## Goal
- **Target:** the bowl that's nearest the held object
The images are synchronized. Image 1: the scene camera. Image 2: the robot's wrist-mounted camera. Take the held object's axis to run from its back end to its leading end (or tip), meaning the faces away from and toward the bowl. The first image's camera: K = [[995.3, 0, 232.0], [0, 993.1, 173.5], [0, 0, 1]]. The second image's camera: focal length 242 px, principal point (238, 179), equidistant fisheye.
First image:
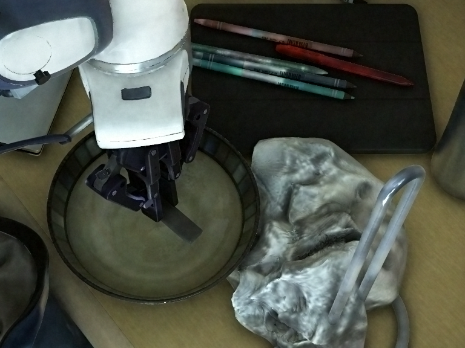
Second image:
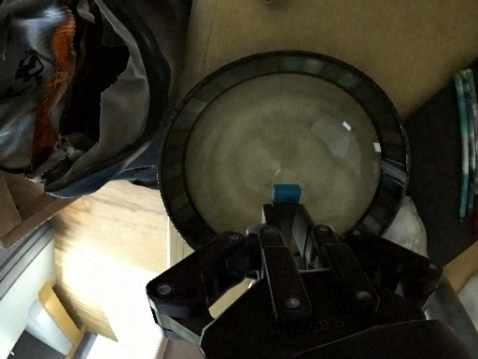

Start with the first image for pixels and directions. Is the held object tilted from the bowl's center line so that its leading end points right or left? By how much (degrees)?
5° left
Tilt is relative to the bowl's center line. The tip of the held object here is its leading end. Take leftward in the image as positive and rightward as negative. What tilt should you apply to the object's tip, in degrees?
-5°
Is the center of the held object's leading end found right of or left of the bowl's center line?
Right
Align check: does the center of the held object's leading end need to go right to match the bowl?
No
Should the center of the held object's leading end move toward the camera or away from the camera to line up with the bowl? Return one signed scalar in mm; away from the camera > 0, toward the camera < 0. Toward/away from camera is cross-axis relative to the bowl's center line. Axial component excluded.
17.0
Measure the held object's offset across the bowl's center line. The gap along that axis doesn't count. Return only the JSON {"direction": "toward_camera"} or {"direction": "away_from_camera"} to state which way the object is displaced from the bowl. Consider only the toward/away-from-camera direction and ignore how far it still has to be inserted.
{"direction": "toward_camera"}
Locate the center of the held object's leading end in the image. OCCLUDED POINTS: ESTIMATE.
(167, 215)
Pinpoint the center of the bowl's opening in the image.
(154, 203)
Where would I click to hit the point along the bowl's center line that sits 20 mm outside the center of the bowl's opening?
(153, 193)
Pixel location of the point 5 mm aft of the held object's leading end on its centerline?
(168, 212)
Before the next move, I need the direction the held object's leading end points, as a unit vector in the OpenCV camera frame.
[-0.14, 0.49, 0.86]
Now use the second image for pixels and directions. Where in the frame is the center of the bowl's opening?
(288, 195)
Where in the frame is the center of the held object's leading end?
(280, 224)
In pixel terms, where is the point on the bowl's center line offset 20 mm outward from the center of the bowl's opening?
(290, 210)
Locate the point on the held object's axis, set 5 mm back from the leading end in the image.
(281, 228)
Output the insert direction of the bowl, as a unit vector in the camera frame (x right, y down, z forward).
[0.10, -0.46, 0.88]
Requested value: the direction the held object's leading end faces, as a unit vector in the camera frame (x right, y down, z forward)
[0.03, -0.52, 0.86]
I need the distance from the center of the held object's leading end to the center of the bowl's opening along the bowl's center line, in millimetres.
8.3
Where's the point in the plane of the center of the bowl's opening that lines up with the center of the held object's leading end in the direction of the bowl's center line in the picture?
(280, 217)
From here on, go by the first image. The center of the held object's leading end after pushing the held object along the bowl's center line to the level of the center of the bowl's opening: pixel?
(167, 219)
